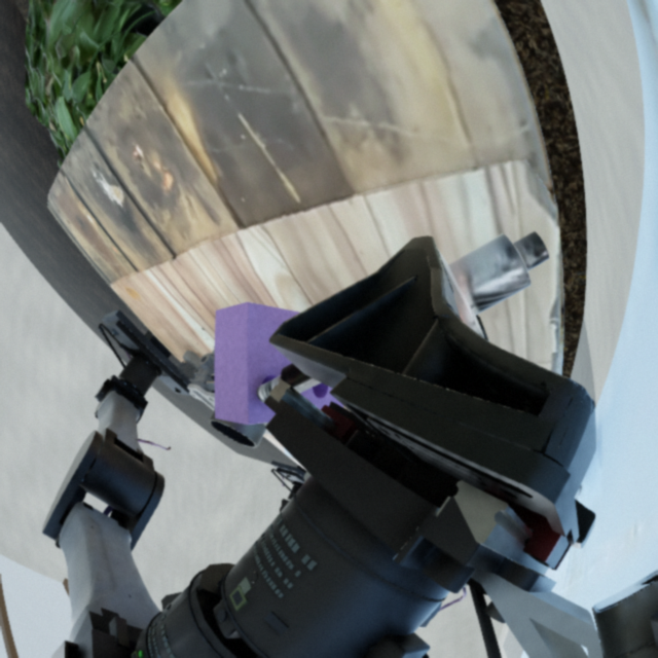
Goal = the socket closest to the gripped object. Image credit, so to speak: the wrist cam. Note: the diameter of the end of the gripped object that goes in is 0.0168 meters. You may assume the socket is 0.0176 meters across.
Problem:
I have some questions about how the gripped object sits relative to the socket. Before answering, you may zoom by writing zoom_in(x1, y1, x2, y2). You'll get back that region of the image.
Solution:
zoom_in(190, 350, 300, 460)
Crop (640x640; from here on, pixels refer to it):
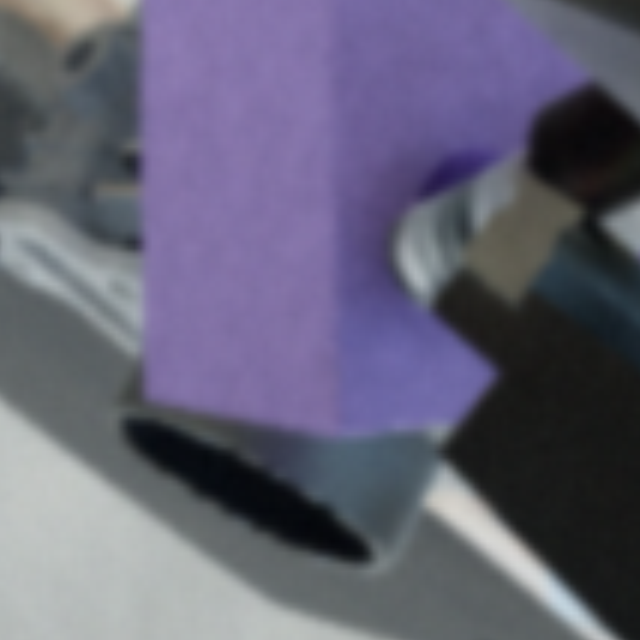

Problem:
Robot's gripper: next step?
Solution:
Swing the gripped object's tail end 22° toward the bottom of the picture and 5° nearer to the camera, pivoting on its leading end. Move the gripped object 3.9 mm toward the top of the picture and 9.7 mm further from the camera. Then slide it straight in.
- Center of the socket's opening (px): [477, 228]
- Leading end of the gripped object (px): [424, 262]
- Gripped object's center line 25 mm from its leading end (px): [599, 174]
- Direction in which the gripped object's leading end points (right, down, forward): [-0.78, 0.45, 0.43]
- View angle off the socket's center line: 42°
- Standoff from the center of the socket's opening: 2.8 mm
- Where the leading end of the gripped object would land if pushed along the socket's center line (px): [407, 261]
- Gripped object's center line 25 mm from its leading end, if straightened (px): [595, 272]
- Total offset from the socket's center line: 10.4 mm
